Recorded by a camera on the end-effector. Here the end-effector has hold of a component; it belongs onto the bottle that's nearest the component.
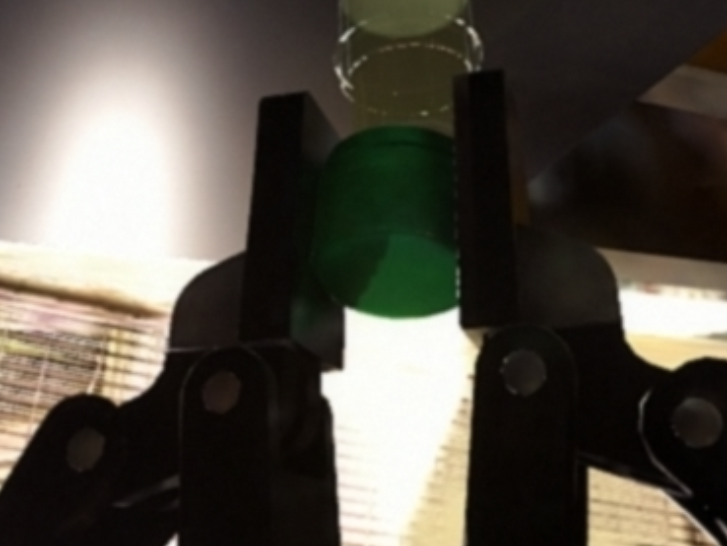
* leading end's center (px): [403, 178]
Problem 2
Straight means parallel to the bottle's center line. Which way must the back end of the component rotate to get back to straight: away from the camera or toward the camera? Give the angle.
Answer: Away from the camera, 13°
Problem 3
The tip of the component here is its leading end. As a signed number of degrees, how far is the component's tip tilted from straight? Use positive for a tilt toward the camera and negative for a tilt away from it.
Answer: -13°
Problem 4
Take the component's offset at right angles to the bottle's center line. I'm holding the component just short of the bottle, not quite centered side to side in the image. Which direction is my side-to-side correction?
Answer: Rightward.
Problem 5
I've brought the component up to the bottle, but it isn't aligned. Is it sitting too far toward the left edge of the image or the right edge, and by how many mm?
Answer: The left edge, 2.2 mm
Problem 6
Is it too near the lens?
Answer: Yes
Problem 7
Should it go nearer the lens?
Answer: No
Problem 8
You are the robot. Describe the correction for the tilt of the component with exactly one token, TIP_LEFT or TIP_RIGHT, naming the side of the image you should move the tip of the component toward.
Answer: TIP_LEFT
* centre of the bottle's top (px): [414, 149]
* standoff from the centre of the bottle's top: 7.6 mm
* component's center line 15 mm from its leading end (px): [397, 258]
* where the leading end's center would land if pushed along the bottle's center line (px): [400, 135]
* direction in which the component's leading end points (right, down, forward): [0.05, -0.75, 0.65]
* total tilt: 14°
